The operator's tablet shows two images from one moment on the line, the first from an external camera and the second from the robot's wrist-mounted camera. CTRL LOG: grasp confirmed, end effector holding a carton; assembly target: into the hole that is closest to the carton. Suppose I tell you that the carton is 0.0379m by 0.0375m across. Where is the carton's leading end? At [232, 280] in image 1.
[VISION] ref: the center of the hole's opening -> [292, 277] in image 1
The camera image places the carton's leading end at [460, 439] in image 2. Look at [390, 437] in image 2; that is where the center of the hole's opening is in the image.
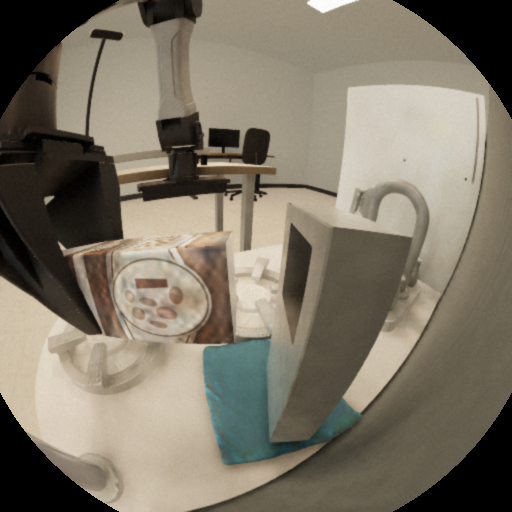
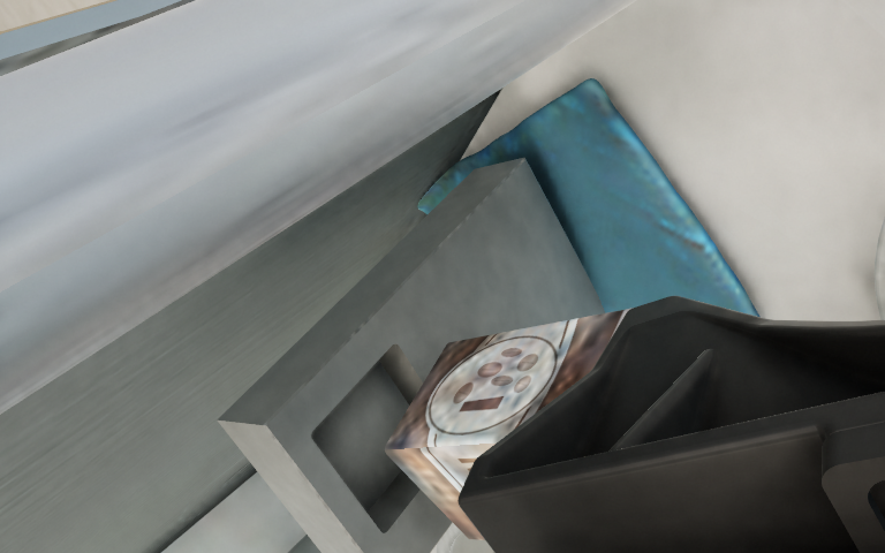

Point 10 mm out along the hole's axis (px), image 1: [268, 276]
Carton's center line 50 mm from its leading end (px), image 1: [128, 283]
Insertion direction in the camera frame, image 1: [1.00, 0.06, 0.01]
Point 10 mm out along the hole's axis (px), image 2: [412, 439]
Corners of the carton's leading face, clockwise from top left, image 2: [449, 339], [526, 430], [472, 542], [382, 450]
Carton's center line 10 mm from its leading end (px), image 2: [487, 437]
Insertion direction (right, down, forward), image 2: [-0.67, 0.07, 0.74]
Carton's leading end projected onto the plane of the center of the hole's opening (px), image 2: [403, 433]
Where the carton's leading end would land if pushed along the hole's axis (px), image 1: [290, 283]

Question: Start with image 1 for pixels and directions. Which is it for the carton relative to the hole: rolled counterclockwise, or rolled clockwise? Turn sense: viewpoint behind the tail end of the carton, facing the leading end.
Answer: Counterclockwise

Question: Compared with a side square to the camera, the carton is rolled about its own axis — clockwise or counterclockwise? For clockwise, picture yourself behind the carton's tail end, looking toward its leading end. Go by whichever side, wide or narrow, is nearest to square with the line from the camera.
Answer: Clockwise

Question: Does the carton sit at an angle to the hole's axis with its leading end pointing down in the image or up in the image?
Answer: Up

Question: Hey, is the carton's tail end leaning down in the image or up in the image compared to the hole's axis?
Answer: Down

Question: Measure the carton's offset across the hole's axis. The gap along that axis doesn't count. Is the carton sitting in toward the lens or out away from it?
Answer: out

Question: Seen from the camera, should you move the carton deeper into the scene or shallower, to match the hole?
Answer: Shallower

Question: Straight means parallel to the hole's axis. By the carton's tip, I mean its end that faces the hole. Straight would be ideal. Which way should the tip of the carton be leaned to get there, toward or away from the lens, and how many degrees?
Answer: Toward the lens, 2°

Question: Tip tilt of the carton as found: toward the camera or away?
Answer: As found, the tip is tilted 2° away from the camera.

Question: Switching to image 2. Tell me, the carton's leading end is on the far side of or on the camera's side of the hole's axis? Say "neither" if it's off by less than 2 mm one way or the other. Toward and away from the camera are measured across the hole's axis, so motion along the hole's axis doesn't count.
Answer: Far side

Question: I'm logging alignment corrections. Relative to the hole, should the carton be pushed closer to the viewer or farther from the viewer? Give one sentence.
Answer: It should be pushed closer to the viewer.
